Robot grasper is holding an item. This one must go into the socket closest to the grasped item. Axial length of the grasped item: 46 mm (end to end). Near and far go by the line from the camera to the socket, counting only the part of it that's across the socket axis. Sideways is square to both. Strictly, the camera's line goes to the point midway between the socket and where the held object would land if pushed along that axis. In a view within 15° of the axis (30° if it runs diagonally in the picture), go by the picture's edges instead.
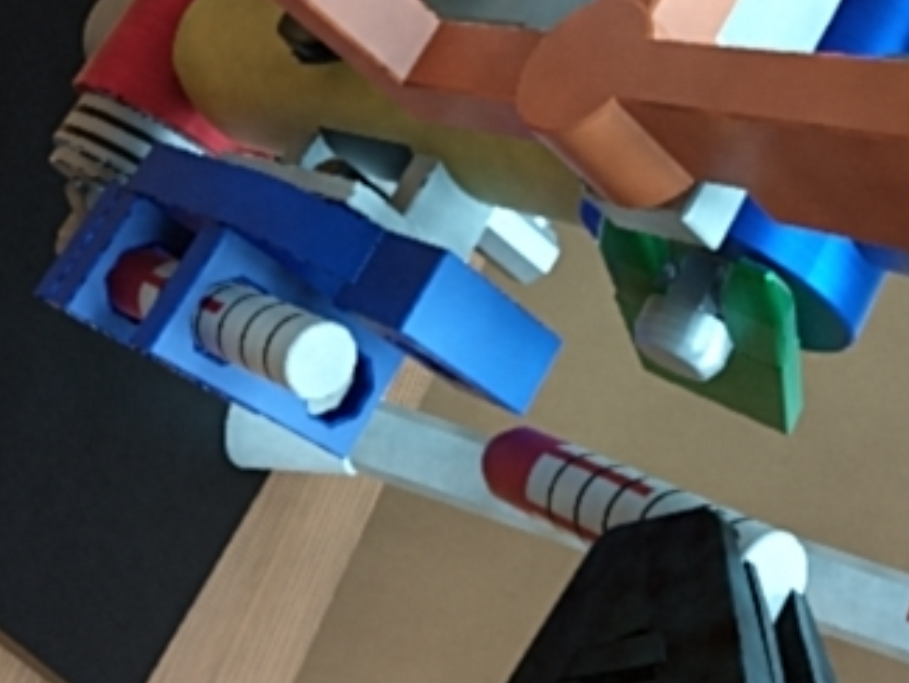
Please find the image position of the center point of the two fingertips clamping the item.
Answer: (694,535)

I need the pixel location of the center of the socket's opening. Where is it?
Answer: (339,387)

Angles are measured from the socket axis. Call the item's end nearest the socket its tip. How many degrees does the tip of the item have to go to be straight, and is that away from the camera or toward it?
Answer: 12°, toward the camera

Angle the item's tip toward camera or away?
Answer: toward

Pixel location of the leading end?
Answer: (504,458)

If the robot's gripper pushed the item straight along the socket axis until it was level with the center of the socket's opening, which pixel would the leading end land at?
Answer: (330,381)

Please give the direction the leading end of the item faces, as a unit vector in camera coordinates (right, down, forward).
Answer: [-0.63, -0.11, 0.77]

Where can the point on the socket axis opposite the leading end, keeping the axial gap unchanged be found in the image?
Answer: (513,464)

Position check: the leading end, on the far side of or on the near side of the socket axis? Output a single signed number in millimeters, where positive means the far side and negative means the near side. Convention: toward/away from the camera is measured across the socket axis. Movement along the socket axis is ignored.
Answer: -2

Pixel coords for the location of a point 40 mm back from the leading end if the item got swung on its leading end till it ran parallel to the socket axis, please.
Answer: (778,580)
